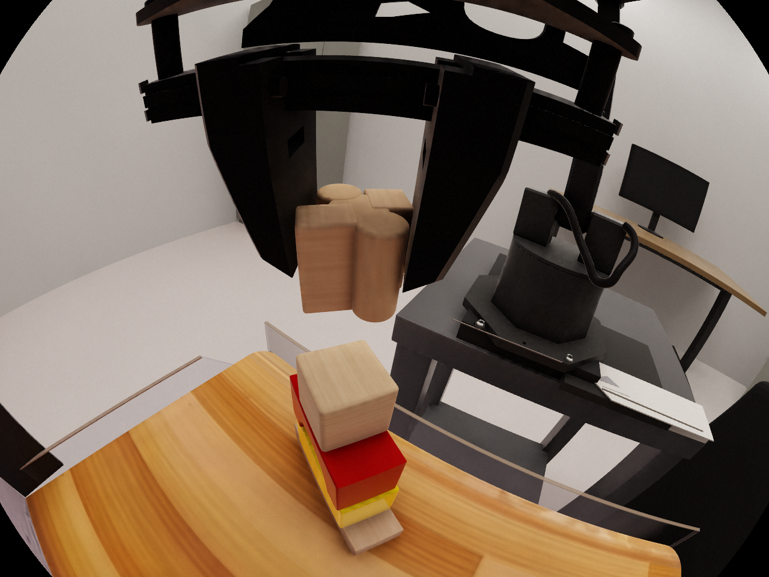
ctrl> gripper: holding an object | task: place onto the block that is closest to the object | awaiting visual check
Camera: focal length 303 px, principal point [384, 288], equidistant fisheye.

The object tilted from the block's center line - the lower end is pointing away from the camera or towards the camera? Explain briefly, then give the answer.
If it were straight, the object would be seen about 60° from end-on
It's seen about 49° from end-on
Its back end leans 60 - 49 = 11° towards the camera, so its lower end points away from the camera
Answer: away
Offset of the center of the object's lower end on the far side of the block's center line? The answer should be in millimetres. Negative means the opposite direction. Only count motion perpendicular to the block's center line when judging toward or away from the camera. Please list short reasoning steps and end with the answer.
Lower end at [352, 286], block at [345, 370]
Gap along the axis ≈ 34.4 mm
Pushed straight on, it lands at [345, 369]
Its miss has a component of 0.7 px away from the camera
Scale that way ≈ 2.0 px/mm
Offset = 0.7 / 2.0 = 0.4 mm
Answer: 0.4
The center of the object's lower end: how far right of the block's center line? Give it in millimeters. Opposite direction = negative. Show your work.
Lower end at [352, 286], block at [345, 370]
Gap along the axis ≈ 34.4 mm
Pushed straight on, it lands at [345, 369]
Its miss has a component of 0.1 px left
Scale that way ≈ 2.8 px/mm
Offset = 0.1 / 2.8 = 0.0 mm
Answer: 0.0
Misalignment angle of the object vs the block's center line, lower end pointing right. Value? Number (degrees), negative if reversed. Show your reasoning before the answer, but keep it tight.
Lower end at [352, 286]
20 mm back along its center line: [355, 226]
If it were straight, that would be at [359, 220]
The difference has a component of 3.4 px left
At about 3.9 px/mm, that's 3.4 / 3.9 = 0.9 mm
Its back end leans asin(0.9 / 20) = 3° that way, so its lower end points right
Answer: 3
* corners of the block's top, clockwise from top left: [295, 352], [364, 337], [401, 387], [321, 412]
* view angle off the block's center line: 44°
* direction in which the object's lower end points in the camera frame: [-0.10, 0.76, 0.65]
